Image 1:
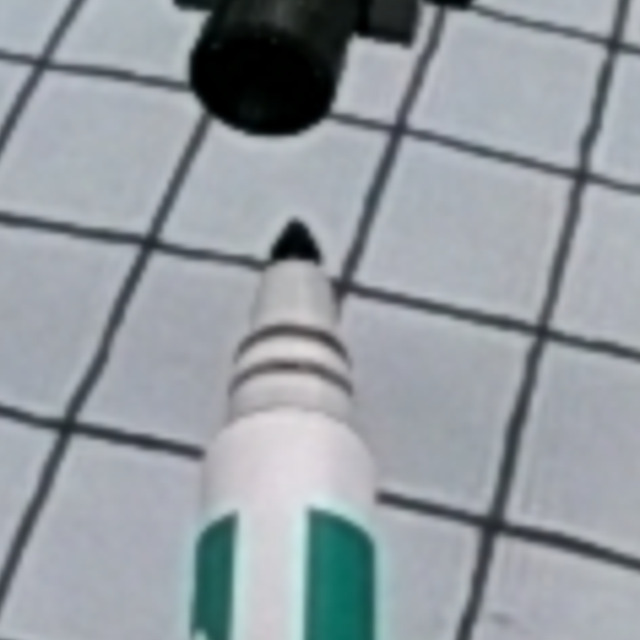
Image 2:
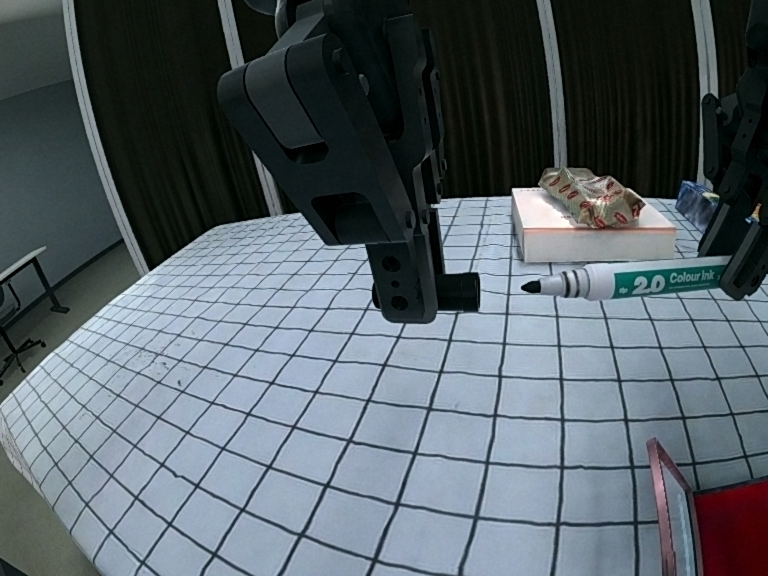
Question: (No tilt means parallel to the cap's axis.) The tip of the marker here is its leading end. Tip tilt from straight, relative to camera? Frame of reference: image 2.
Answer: 10.9° toward the camera.
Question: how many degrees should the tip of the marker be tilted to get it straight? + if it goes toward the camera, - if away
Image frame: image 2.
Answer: -10.9°
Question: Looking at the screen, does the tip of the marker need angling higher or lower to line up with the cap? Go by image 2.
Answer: Higher
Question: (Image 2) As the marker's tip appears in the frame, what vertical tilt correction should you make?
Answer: Tip tilted up
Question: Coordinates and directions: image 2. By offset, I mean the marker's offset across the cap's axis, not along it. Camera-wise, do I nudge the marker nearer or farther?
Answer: nearer
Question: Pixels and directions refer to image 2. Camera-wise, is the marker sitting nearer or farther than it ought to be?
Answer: farther
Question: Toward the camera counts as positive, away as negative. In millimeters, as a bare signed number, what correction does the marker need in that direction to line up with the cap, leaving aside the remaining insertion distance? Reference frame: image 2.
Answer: 8
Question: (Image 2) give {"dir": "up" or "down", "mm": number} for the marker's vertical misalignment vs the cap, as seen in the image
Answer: {"dir": "up", "mm": 1}
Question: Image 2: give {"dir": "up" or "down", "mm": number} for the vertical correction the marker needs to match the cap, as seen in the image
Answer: {"dir": "down", "mm": 1}
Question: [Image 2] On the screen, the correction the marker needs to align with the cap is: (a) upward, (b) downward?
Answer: (b) downward
